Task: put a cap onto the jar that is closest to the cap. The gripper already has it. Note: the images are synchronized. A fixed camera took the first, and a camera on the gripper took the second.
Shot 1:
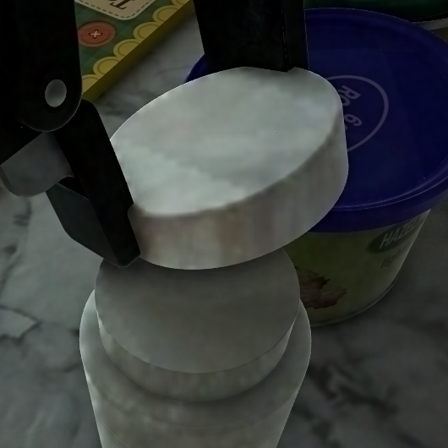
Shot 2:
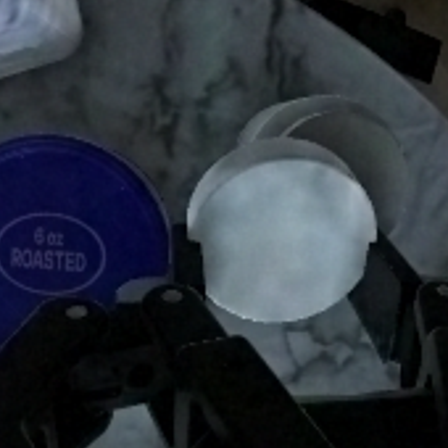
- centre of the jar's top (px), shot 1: (193, 285)
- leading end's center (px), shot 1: (223, 188)
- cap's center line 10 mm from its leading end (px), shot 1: (212, 149)
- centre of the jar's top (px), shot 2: (340, 185)
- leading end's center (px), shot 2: (276, 221)
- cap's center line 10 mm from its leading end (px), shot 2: (283, 238)
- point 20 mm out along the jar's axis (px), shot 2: (357, 193)
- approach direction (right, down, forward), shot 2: [0.03, -0.14, 0.99]
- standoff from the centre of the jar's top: 0.75 cm
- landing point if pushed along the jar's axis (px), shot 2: (273, 216)
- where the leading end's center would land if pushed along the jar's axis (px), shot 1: (220, 212)

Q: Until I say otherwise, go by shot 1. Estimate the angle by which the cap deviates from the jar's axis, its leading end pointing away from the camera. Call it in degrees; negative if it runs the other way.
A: -8

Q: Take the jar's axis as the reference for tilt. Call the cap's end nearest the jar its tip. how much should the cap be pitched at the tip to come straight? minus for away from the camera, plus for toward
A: -8°

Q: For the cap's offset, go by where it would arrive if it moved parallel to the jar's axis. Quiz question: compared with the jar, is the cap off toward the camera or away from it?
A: Away from it

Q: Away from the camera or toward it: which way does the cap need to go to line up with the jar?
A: toward

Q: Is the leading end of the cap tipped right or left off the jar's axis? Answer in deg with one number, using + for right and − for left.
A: 16

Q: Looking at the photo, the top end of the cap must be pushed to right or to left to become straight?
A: right

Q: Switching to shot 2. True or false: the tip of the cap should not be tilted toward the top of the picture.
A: True

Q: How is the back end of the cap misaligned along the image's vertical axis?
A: Tilted down
